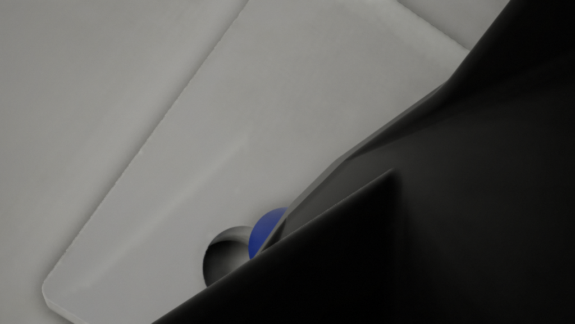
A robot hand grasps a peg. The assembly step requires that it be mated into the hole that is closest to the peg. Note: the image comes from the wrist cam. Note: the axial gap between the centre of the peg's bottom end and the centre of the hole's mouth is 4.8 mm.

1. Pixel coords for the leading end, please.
(286, 247)
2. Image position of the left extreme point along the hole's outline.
(203, 265)
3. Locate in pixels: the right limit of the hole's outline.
(286, 270)
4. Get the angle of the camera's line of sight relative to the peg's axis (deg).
17.1
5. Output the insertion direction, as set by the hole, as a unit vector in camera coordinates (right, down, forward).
[-0.31, 0.33, 0.89]
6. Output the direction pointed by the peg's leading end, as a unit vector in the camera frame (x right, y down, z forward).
[-0.29, 0.10, 0.95]
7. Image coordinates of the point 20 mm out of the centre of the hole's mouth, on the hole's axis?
(274, 247)
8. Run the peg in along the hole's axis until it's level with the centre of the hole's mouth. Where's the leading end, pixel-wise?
(279, 251)
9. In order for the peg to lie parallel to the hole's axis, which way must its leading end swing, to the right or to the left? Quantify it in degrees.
0.4 deg left
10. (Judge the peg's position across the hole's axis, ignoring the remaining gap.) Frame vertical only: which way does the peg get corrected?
Toward the bottom
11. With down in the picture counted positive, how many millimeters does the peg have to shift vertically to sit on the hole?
3.7 mm
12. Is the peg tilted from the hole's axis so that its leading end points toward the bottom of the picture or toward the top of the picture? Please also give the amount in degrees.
13.9 deg up
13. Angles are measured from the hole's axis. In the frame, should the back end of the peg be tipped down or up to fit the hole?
up
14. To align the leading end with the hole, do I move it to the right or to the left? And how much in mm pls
7.0 mm left
